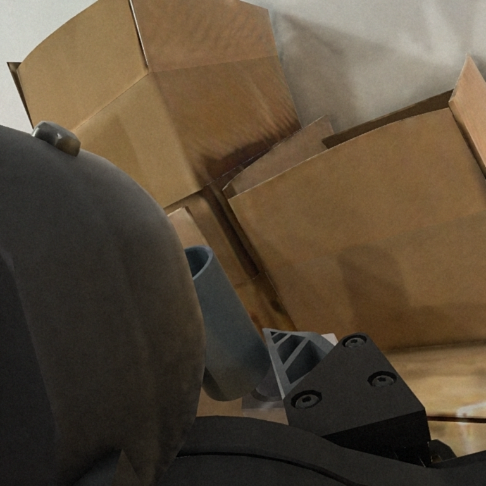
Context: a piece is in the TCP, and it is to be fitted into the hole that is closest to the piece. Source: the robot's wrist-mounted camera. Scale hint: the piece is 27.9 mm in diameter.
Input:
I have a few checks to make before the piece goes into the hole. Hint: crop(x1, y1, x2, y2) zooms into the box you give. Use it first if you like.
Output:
crop(150, 206, 430, 486)
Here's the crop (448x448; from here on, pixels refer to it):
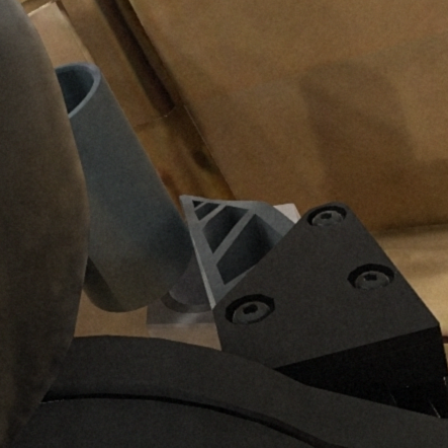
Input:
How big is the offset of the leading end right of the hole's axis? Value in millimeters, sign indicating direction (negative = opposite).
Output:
-18
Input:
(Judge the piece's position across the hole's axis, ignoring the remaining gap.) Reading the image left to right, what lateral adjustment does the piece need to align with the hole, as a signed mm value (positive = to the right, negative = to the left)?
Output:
+18 mm
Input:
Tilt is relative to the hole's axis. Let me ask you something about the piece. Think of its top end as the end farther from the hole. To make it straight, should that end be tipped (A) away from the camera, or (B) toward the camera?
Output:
A
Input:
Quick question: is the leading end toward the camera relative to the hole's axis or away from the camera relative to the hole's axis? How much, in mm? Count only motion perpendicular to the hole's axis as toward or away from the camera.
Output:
toward, 1 mm
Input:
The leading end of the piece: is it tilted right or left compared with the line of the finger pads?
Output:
right
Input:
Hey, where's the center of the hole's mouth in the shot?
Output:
(222, 260)
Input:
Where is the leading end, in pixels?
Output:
(138, 262)
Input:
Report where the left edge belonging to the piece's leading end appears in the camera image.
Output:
(86, 294)
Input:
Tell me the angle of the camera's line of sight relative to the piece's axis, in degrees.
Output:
50°
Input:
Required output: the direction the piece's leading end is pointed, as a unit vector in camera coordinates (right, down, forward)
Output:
[0.41, 0.81, 0.42]
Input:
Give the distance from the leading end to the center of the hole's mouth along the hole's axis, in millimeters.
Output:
12 mm
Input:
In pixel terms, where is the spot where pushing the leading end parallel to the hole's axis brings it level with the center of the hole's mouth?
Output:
(161, 301)
